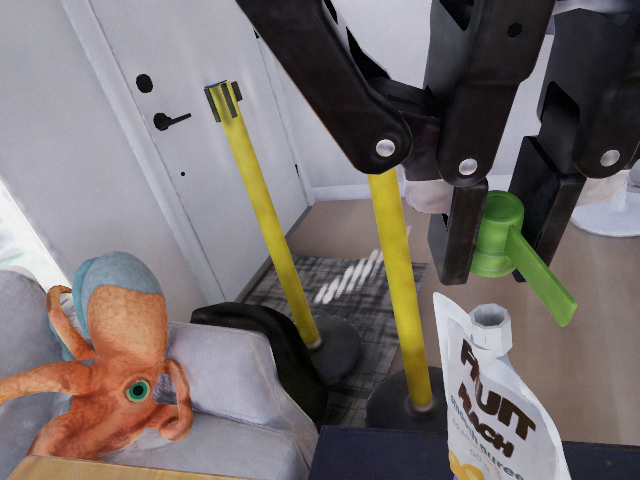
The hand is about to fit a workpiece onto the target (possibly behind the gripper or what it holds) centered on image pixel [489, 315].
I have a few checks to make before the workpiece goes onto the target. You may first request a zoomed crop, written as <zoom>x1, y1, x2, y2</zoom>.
<zoom>330, 110, 560, 340</zoom>
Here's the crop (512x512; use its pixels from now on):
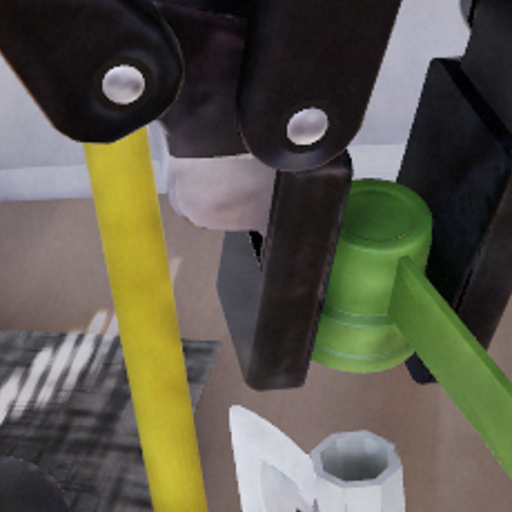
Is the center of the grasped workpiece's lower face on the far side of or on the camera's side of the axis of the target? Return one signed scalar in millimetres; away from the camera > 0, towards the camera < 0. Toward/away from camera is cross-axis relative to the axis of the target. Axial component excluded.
1.3
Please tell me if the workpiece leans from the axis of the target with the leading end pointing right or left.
Left
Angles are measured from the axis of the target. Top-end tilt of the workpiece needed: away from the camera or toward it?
The top end needs tilting 15° away from the camera.
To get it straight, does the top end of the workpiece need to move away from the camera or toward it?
Away
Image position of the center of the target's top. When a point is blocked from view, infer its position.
(355, 458)
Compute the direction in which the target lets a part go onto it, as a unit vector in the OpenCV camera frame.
[0.25, 0.83, 0.49]
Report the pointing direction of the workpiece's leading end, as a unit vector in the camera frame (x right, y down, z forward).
[0.13, 0.67, 0.73]
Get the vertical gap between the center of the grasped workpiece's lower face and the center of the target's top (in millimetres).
23.2 mm
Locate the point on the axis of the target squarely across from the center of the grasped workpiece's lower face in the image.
(342, 326)
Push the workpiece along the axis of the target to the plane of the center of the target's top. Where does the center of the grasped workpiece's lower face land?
(362, 451)
